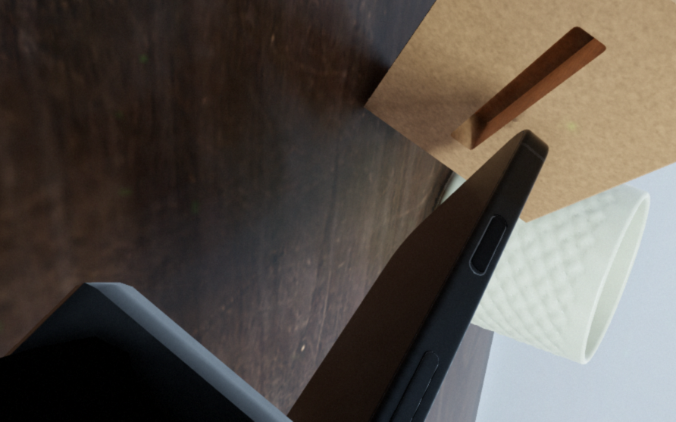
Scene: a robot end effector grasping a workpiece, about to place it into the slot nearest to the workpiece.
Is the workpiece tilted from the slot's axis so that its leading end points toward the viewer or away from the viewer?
away

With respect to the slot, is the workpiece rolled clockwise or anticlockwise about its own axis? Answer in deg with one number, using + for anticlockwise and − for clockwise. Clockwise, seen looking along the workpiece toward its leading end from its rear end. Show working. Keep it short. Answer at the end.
Across its leading end, its midline runs from [460, 185] to [479, 201]
Matched to the slot, that would run from [460, 185] to [479, 201]
So it's rolled about 0°
=> 0

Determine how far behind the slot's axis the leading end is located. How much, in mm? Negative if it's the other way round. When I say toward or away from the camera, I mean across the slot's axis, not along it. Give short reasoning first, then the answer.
Leading end at [470, 193], slot at [513, 100]
Gap along the axis ≈ 19.9 mm
Pushed straight in, it lands at [498, 145]
Its miss has a component of 46.5 px away from the viewer
Scale that way ≈ 1.86 px/mm
Offset = 46.5 / 1.86 = 25.0 mm
=> 25.0
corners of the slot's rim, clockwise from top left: [449, 135], [576, 24], [608, 48], [470, 150]
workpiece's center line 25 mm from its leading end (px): [441, 242]
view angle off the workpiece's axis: 40°
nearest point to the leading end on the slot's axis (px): [482, 152]
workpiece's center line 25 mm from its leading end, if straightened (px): [431, 259]
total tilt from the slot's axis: 24°
